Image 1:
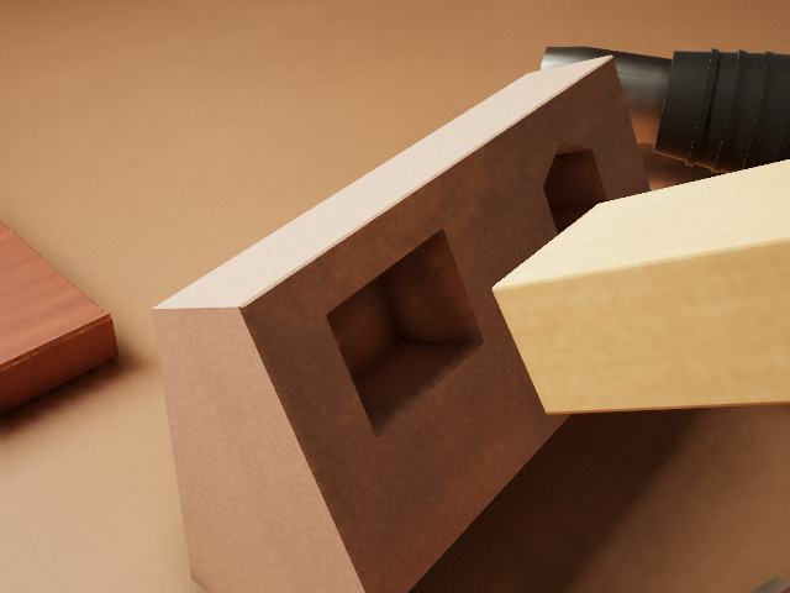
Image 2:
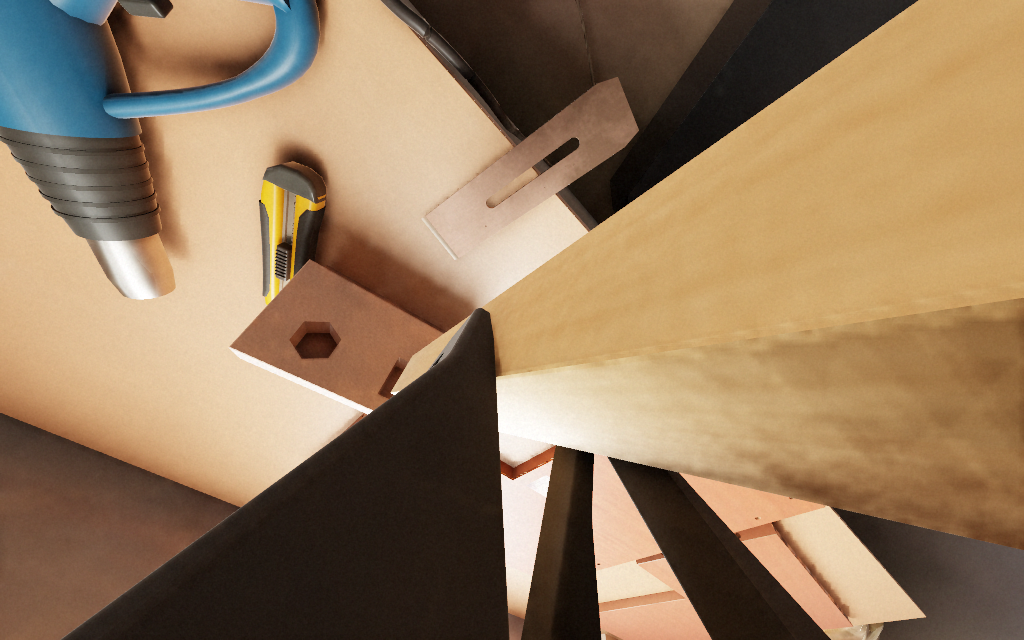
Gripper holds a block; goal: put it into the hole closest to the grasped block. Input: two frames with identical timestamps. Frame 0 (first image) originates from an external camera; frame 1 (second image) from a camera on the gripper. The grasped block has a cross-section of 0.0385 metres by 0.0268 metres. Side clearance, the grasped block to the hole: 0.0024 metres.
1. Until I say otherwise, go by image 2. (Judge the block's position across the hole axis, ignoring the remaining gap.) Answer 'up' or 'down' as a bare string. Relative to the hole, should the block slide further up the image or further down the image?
up
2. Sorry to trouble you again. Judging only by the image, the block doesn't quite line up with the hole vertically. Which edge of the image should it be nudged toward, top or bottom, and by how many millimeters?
Top, 7.2 mm
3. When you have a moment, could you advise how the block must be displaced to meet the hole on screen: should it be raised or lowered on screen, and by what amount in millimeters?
Raised, 7.2 mm
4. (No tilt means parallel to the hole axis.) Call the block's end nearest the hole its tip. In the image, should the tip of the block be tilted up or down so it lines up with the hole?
down
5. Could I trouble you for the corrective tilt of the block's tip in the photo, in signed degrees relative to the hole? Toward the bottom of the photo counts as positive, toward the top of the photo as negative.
+7°
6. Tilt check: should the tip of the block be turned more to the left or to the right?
left
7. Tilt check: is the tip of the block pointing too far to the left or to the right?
right
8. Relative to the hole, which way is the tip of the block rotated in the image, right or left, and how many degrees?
Right, 2 degrees
